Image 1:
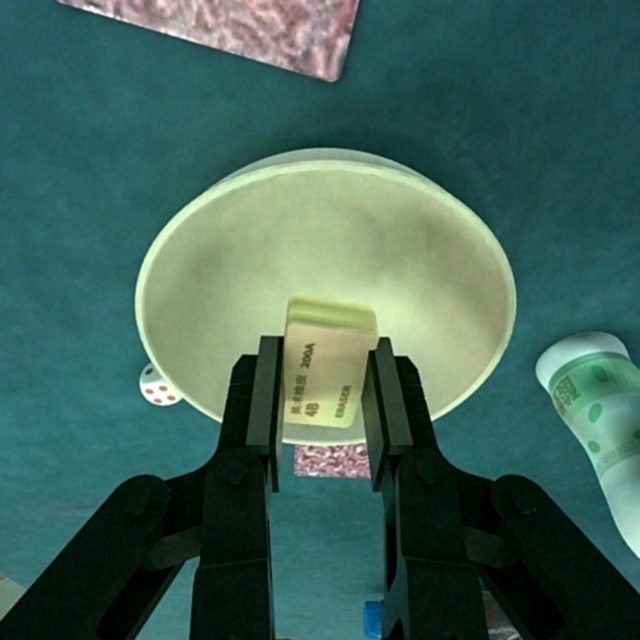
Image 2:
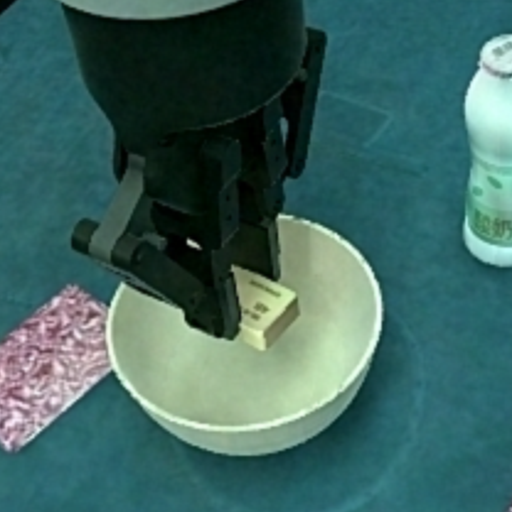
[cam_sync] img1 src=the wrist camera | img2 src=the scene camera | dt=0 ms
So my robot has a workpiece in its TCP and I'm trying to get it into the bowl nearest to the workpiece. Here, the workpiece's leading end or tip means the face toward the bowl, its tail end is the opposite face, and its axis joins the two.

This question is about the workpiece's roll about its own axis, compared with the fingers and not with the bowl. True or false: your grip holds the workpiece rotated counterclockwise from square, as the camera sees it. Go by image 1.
False
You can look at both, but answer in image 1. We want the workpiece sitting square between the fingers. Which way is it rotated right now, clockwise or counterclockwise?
Right now it's rotated clockwise, by 7°.
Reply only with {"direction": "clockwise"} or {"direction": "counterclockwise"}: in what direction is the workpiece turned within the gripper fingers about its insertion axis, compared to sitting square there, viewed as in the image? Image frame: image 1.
{"direction": "clockwise"}
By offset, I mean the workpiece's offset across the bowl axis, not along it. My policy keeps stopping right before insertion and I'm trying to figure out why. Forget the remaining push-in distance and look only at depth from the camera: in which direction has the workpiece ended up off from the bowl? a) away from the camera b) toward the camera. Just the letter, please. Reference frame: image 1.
a
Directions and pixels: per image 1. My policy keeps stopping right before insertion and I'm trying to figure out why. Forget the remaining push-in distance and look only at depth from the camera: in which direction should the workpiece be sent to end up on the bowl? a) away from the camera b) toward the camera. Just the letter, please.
b
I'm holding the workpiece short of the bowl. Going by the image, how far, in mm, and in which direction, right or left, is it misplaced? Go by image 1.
1 mm, left
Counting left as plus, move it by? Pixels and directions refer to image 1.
-1 mm
